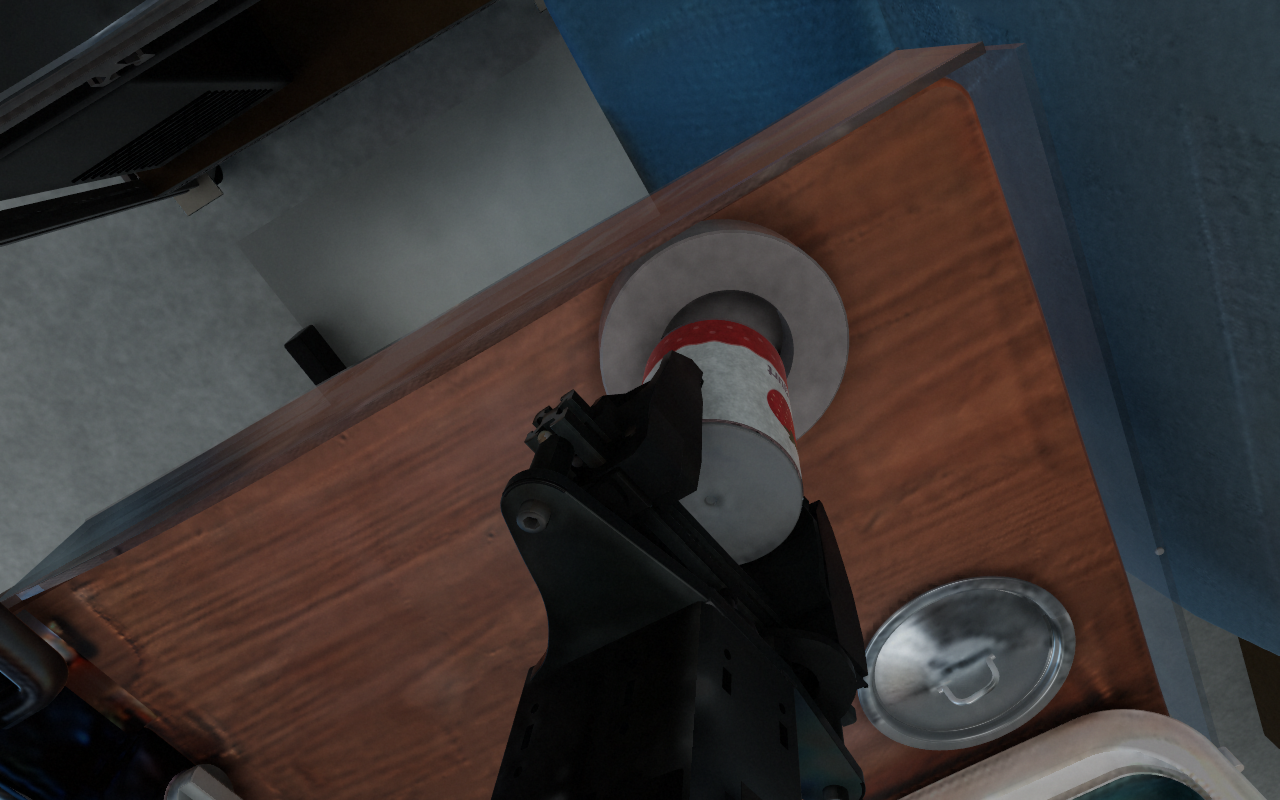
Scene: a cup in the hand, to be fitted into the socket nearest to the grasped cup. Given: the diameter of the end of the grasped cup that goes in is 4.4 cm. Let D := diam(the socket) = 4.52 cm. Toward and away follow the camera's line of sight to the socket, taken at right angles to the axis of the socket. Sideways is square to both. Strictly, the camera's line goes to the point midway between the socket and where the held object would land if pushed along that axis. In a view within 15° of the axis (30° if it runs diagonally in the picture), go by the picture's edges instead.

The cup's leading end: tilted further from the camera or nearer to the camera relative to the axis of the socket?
nearer
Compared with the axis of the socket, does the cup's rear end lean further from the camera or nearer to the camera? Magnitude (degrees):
further, 2 deg
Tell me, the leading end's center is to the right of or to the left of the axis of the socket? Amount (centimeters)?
left, 0.7 cm
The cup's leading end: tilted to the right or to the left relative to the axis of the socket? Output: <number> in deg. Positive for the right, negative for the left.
+12
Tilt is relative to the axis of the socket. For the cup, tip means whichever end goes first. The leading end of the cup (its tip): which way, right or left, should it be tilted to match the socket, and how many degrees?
Left, 12°
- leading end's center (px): (714,380)
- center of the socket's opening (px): (726,357)
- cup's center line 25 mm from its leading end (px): (713,423)
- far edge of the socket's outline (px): (752,412)
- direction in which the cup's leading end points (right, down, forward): [0.10, -0.51, 0.86]
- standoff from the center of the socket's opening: 1.5 cm
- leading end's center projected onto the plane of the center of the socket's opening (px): (706,363)
